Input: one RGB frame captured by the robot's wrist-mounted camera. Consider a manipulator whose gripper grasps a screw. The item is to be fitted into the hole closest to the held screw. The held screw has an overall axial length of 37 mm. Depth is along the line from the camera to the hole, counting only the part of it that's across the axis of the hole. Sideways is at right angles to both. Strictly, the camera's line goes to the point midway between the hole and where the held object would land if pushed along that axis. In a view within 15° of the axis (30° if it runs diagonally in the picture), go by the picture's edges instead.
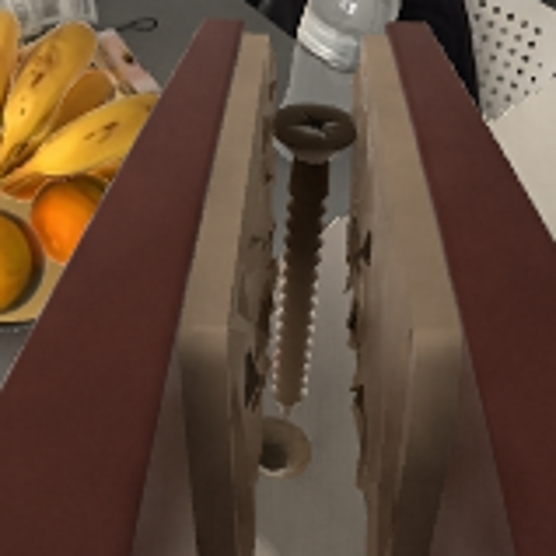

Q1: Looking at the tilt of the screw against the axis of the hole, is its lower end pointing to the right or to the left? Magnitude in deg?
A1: Right, 14°
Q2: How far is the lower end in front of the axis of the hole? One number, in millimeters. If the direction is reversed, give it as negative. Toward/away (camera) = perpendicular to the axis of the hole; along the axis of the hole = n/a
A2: -2
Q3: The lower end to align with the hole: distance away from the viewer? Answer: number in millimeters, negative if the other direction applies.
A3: -2
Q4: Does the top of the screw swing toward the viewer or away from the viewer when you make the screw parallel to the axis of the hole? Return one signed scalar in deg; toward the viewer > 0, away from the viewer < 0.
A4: 6
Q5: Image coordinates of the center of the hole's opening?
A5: (276, 448)
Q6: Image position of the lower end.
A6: (285, 421)
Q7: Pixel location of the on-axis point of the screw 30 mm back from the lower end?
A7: (308, 190)
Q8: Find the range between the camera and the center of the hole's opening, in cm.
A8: 9.2 cm
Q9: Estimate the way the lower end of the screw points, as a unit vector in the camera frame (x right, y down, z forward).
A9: [-0.07, 0.89, 0.46]
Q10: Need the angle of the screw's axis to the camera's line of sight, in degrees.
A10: 40°
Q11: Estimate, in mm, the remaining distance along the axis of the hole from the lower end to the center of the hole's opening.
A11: 2 mm
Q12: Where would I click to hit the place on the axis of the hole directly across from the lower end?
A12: (281, 440)
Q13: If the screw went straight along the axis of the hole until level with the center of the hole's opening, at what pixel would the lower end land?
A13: (281, 429)
